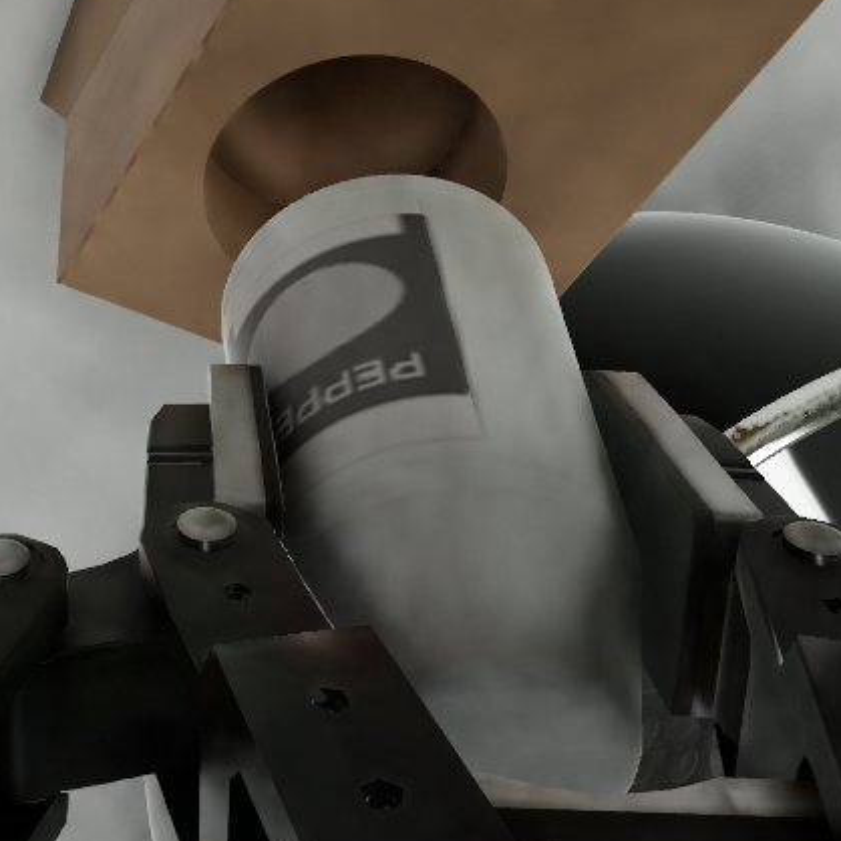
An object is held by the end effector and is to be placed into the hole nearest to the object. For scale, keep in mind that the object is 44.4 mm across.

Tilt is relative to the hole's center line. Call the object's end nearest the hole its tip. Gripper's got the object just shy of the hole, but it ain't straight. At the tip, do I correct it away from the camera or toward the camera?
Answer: Toward
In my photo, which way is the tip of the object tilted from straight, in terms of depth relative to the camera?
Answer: Away from the camera
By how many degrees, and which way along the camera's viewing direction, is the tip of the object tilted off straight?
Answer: 5° away from the camera
